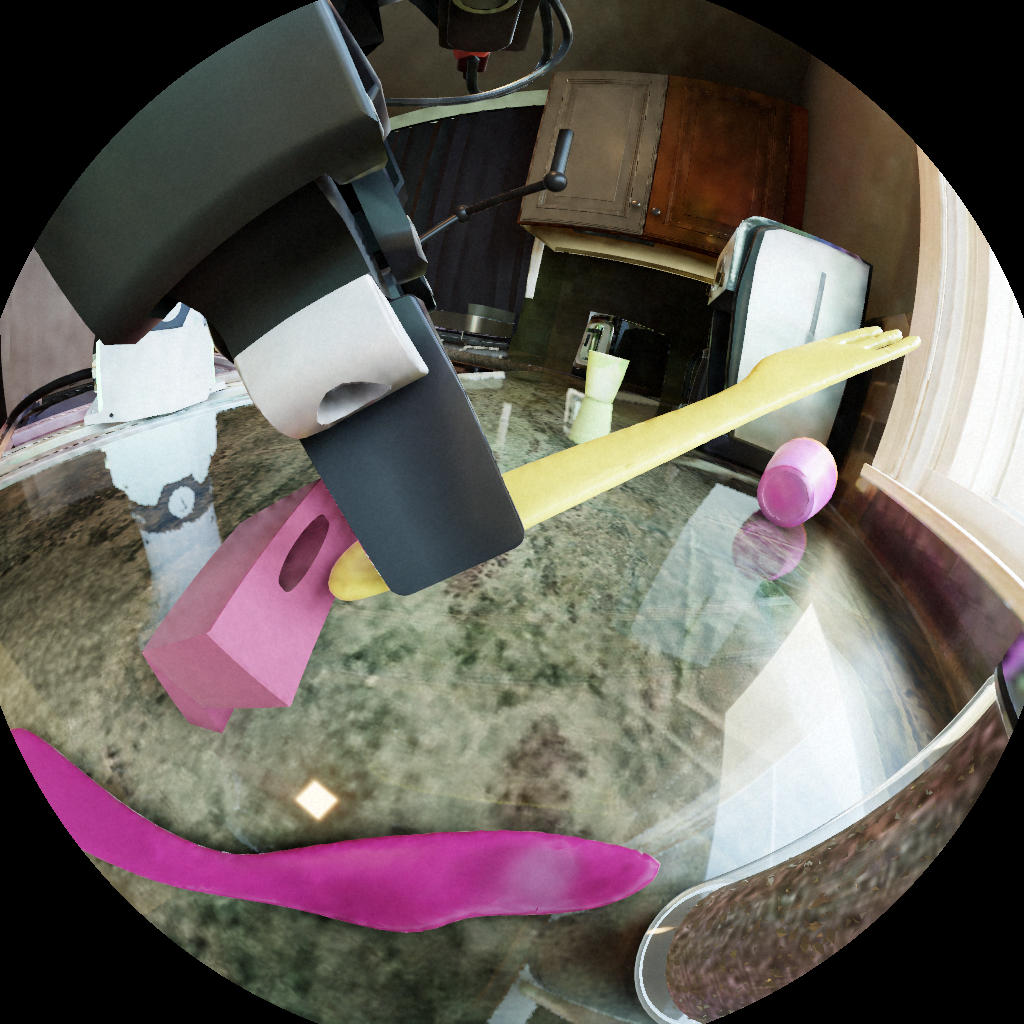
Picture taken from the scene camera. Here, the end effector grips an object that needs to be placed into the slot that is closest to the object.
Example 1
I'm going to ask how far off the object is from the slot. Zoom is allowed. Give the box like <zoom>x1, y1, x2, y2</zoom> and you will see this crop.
<zoom>220, 300, 710, 790</zoom>
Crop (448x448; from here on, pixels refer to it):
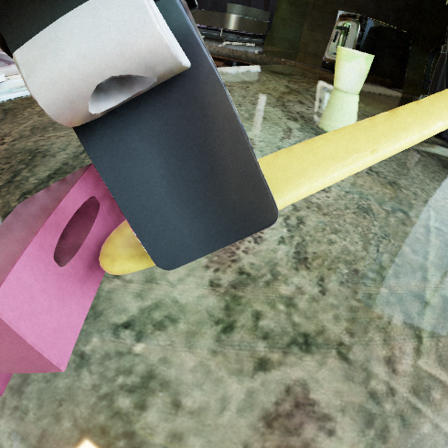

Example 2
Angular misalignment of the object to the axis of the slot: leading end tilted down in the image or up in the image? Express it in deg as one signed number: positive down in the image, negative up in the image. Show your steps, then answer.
Leading end at [102, 253]
50 mm back along its center line: [309, 161]
If it were straight, that would be at [316, 178]
The difference has a component of 17.6 px up in the image
At about 5.27 px/mm, that's 17.6 / 5.27 = 3.3 mm
Its back end leans asin(3.3 / 50) = 4° that way, so its leading end points down in the image
Answer: 4

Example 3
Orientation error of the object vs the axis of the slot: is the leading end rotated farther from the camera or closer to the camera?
Closer

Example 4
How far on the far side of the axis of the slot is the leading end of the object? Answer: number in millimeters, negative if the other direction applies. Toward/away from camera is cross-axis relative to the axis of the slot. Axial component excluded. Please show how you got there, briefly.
Leading end at [102, 253], slot at [78, 228]
Gap along the axis ≈ 2.6 mm
Pushed straight in, it lands at [94, 256]
Its miss has a component of 5.5 px farther from the camera
Scale that way ≈ 2.77 px/mm
Offset = 5.5 / 2.77 = 2.0 mm
Answer: 2.0

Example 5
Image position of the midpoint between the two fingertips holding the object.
[215, 204]

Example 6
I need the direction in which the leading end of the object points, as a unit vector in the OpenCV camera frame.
[-0.91, 0.40, 0.08]

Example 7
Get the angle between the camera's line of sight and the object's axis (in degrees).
56 degrees

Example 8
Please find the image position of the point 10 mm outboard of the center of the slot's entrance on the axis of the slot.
[109, 215]

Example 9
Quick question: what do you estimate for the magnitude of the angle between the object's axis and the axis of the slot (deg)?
7 degrees
